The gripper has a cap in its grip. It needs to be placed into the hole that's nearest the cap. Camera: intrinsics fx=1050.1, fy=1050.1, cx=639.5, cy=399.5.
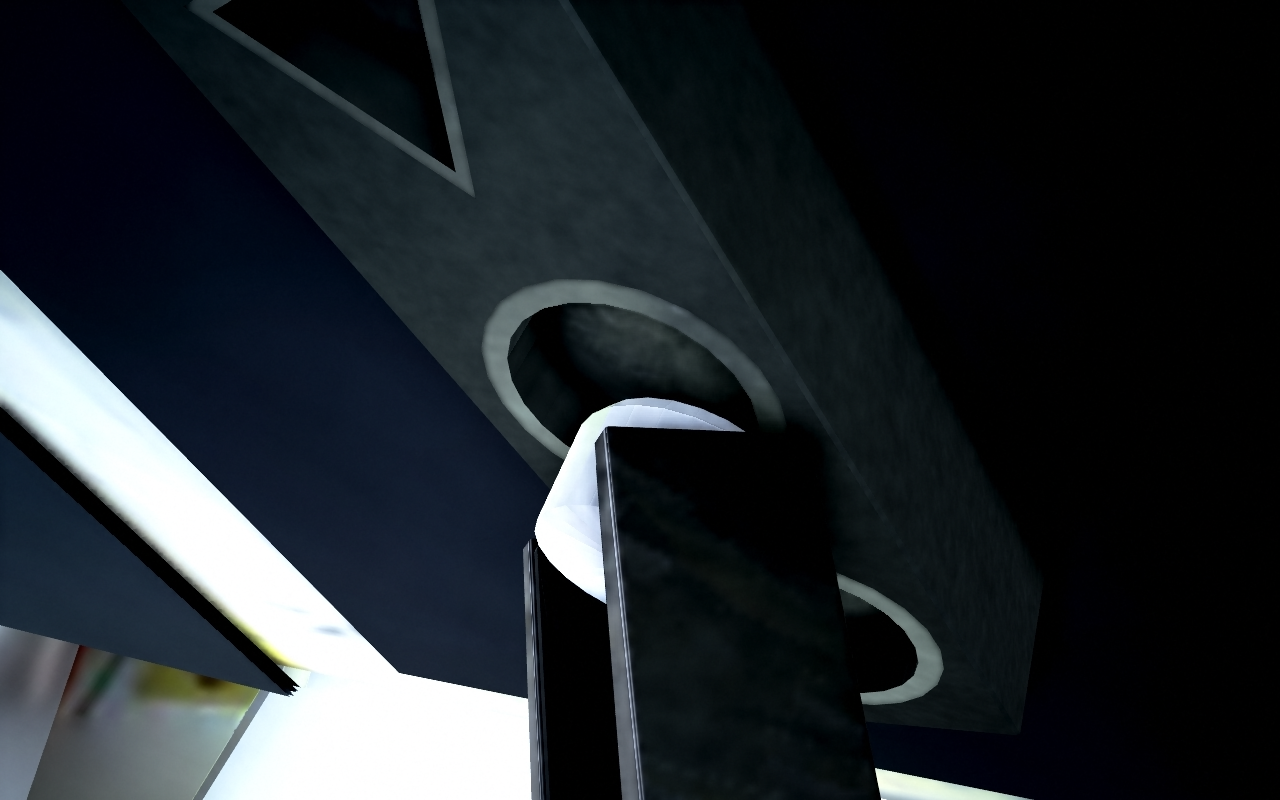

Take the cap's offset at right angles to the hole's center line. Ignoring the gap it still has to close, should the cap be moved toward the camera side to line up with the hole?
Yes

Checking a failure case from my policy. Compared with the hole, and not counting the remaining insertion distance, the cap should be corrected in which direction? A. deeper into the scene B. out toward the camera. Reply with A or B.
B

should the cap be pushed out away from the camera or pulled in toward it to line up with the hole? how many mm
pulled in toward the camera, 4.0 mm

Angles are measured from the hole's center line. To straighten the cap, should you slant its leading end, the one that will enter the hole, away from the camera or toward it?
away

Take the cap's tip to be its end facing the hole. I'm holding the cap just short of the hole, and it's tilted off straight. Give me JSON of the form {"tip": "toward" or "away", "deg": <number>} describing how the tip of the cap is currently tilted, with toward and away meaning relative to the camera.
{"tip": "toward", "deg": 3.8}

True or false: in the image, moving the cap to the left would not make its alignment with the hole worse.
True

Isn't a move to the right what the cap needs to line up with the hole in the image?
No
